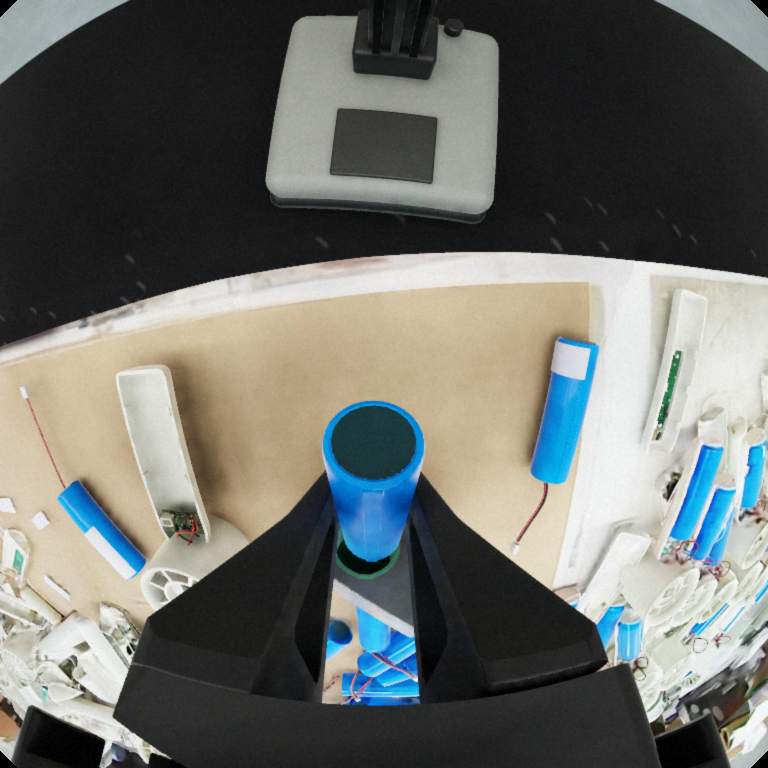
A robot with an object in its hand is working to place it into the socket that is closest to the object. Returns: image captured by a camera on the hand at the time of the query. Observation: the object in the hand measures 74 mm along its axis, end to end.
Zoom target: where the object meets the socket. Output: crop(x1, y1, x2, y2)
crop(280, 420, 460, 600)
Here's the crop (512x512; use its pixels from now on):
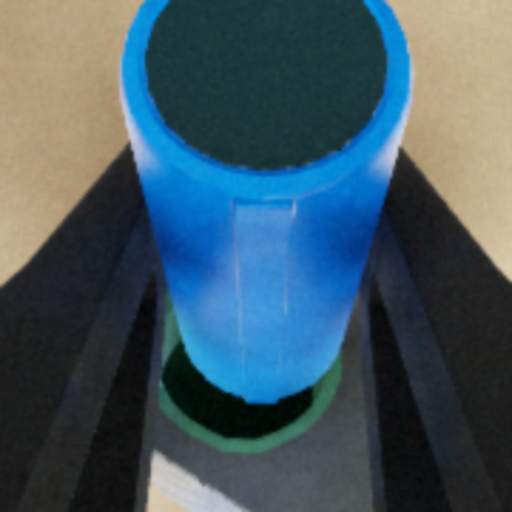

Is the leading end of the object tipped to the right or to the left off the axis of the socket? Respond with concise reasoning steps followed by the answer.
Leading end at x=262, y=326
50 mm back along its center line: x=264, y=188
If it were straight, that would be at x=297, y=173
The difference has a component of 29.8 px to the left
At about 10.69 px/mm, that's 29.8 / 10.69 = 2.8 mm
Its rear end leans asin(2.8 / 50) = 3° that way, so its leading end points to the right
Final answer: Right

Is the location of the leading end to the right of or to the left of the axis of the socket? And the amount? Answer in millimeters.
1.7 mm right

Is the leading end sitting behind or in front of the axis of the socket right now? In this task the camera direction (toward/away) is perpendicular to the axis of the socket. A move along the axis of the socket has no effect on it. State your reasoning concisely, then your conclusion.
Leading end at x=262, y=326, socket at x=243, y=355
Gap along the axis ≈ 1.4 mm
Pushed straight in, it lands at x=261, y=329
Its miss has a component of 29.8 px away from the viewer
Scale that way ≈ 6.83 px/mm
Offset = 29.8 / 6.83 = 4.4 mm
Final answer: Behind

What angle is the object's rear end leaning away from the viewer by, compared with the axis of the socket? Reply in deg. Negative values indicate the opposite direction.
-2
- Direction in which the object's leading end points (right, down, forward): [-0.03, 0.62, 0.78]
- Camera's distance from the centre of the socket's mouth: 14.6 cm
